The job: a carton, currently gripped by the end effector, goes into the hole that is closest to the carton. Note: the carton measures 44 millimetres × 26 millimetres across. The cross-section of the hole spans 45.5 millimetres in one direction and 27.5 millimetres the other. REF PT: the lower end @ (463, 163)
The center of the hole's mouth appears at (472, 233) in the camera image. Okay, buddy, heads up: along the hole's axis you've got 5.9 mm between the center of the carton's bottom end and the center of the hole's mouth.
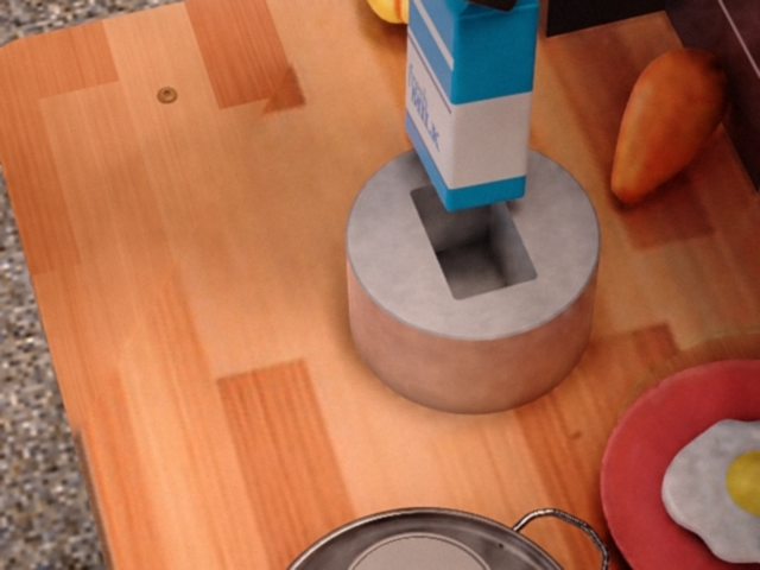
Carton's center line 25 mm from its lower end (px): (467, 100)
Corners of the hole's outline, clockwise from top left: (408, 190), (490, 169), (539, 278), (454, 301)
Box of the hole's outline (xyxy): [408, 169, 539, 301]
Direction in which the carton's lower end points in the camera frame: [-0.01, 0.74, 0.68]
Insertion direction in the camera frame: [0.02, 0.59, 0.81]
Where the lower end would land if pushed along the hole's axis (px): (463, 175)
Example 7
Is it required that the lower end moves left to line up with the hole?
No
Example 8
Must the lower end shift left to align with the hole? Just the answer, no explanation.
No
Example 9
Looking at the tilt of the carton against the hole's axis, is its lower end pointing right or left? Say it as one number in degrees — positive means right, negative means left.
-1
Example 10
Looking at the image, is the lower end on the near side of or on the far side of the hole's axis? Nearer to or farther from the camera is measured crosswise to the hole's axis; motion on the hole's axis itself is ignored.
Far side
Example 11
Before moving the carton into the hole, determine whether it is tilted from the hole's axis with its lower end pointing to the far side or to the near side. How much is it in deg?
Near side, 12°
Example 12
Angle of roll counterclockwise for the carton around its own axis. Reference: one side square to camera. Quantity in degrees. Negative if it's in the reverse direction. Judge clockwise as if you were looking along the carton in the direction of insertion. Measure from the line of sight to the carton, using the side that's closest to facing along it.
21
